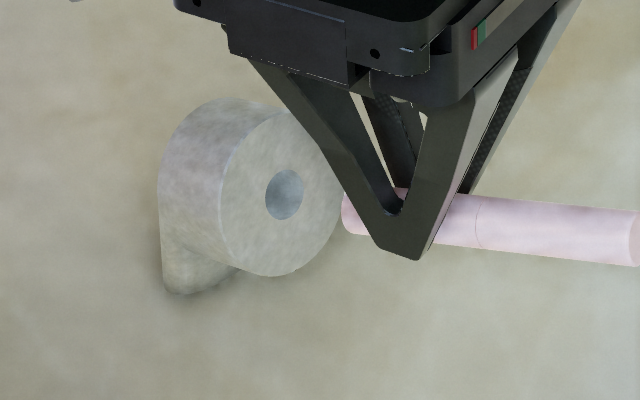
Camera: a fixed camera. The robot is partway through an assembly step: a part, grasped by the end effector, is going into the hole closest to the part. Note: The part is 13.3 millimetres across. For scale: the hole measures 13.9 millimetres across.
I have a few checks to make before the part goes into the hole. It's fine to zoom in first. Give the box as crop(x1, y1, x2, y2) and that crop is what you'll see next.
crop(190, 10, 550, 370)
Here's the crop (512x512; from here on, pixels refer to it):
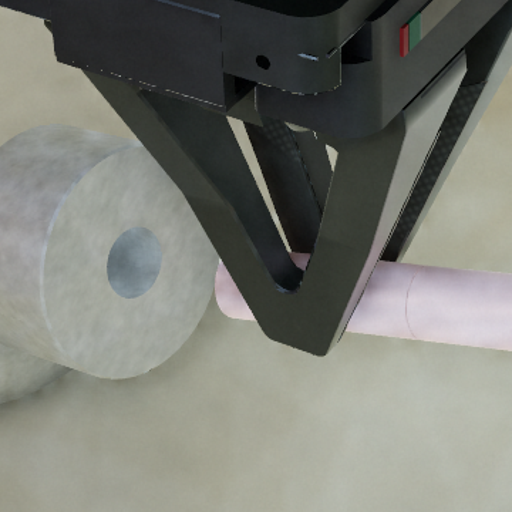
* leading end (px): (233,282)
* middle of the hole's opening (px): (134,262)
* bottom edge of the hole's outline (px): (124,298)
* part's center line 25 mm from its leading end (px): (346,294)
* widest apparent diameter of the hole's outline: 73 px
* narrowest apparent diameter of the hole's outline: 53 px
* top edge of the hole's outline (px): (144,227)
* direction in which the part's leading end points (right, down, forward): [-0.80, -0.08, 0.59]
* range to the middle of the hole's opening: 46.4 cm
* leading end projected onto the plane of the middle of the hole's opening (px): (165,263)
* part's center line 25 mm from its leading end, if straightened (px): (329,308)

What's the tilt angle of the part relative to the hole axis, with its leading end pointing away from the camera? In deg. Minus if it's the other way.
-9

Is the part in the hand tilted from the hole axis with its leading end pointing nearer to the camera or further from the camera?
nearer

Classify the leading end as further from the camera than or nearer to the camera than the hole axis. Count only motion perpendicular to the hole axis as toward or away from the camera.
further

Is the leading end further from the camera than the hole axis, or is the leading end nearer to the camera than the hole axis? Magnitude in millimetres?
further, 8.0 mm

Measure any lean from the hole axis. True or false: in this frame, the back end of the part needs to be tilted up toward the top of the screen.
False

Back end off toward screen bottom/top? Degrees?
Toward screen top, 7°
